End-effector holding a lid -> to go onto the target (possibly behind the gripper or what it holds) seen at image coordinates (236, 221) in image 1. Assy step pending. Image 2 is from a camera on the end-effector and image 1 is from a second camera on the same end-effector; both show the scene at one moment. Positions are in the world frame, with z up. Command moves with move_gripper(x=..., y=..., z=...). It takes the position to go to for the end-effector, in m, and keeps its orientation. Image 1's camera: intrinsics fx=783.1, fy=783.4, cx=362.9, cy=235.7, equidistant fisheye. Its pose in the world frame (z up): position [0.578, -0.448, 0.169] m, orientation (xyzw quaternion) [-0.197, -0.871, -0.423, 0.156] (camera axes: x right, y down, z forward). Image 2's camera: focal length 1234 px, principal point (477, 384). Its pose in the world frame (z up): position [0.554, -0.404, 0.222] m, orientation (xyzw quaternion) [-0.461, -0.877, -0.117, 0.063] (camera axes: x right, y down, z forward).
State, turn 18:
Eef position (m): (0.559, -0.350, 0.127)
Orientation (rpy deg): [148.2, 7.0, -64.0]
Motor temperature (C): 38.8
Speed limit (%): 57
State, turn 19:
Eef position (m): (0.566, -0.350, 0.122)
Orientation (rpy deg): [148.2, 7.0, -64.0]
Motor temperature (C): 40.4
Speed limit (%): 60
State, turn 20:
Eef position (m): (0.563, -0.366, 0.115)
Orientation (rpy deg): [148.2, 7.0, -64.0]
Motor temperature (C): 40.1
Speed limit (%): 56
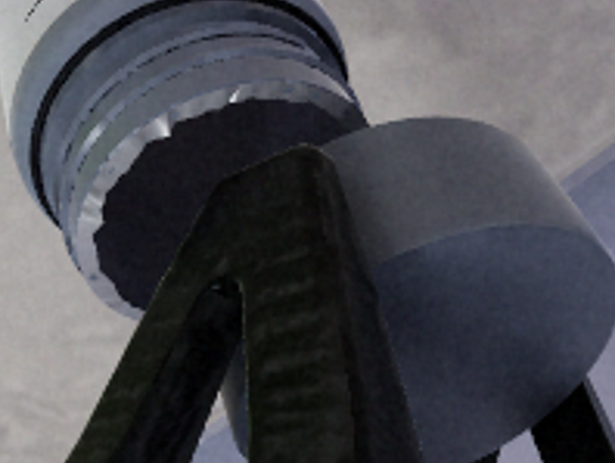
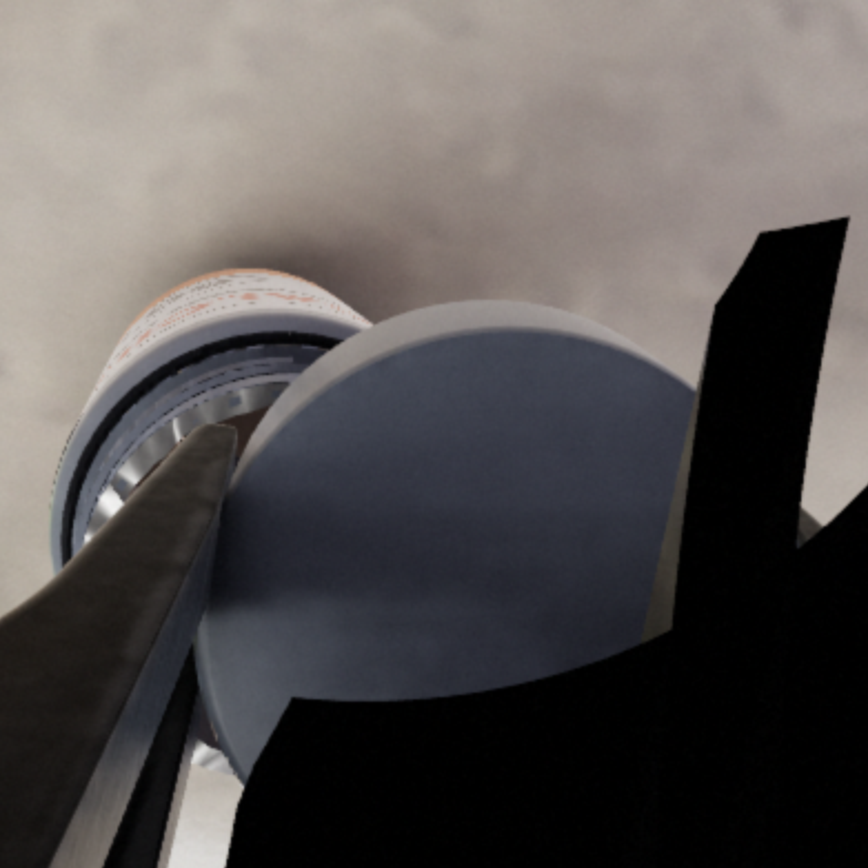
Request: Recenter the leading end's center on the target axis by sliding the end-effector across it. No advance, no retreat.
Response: move_gripper(x=0.576, y=-0.377, z=0.115)

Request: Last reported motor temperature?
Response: 40.1 C

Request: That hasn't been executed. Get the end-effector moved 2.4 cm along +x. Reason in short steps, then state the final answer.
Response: Now at (0.563, -0.366, 0.115)
Move by (0.024, 0.000, 0.000)
x: 0.563 + 0.024 = 0.587
y: -0.366 + 0.000 = -0.366
z: 0.115 + 0.000 = 0.115
Answer: move_gripper(x=0.587, y=-0.366, z=0.115)
